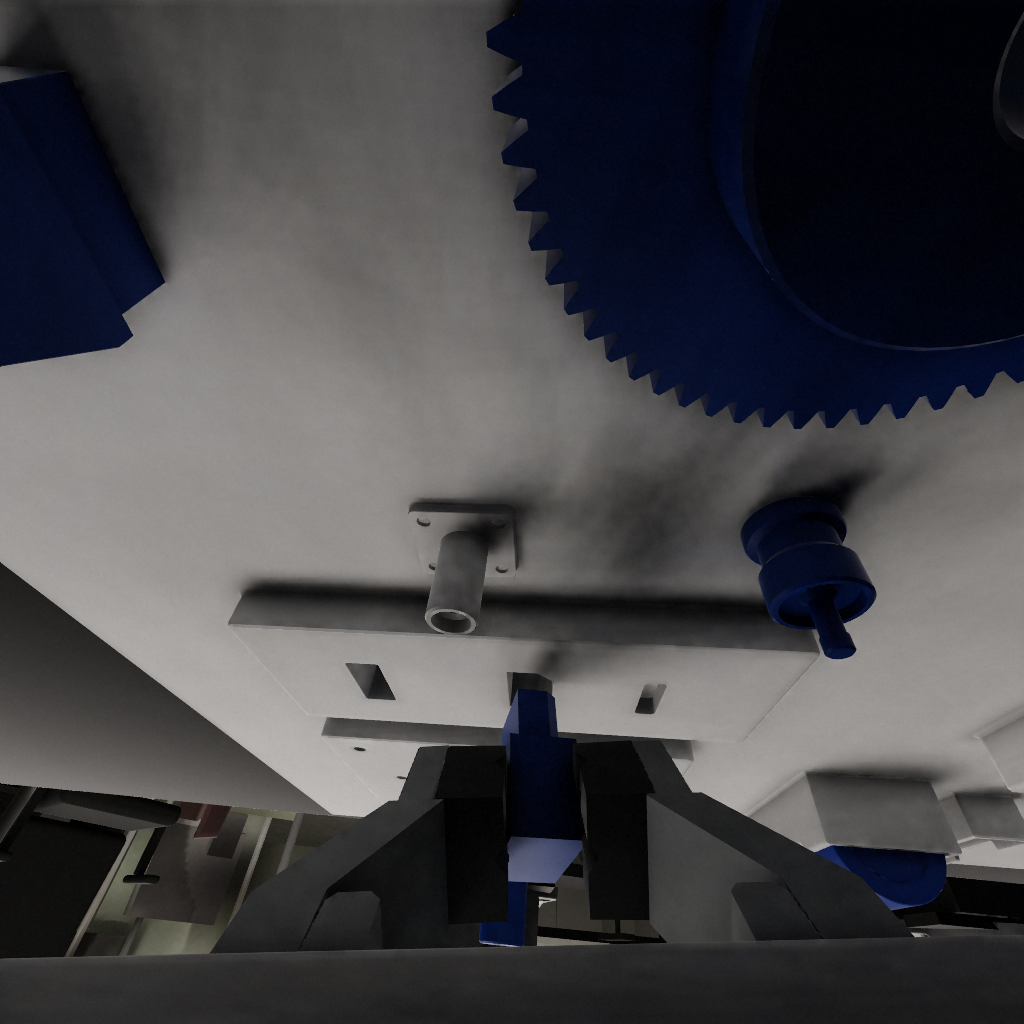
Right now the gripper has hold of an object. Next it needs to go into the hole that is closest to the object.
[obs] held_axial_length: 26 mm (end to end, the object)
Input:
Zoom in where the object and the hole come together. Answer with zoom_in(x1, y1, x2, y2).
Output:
zoom_in(340, 520, 730, 910)
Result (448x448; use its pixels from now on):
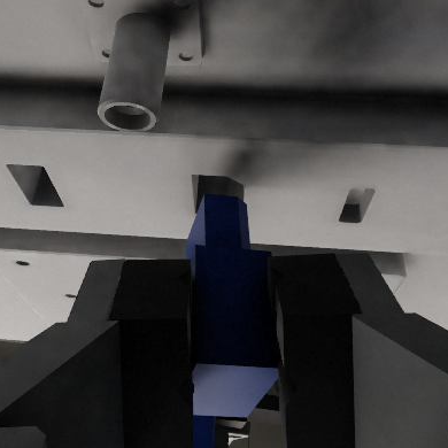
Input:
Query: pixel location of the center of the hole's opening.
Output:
(218, 197)
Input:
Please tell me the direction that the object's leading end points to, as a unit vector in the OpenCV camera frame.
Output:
[-0.01, -0.62, 0.79]
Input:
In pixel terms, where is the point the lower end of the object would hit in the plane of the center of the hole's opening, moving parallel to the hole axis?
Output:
(218, 180)
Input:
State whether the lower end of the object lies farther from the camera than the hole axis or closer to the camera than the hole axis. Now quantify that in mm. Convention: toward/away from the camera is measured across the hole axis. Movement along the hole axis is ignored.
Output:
Closer, 7.5 mm
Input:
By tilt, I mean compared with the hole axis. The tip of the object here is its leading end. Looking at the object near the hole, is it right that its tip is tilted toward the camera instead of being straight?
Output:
No
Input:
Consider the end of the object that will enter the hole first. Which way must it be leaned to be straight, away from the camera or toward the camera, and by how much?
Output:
Toward the camera, 9°
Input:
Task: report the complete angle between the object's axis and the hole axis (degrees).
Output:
10°
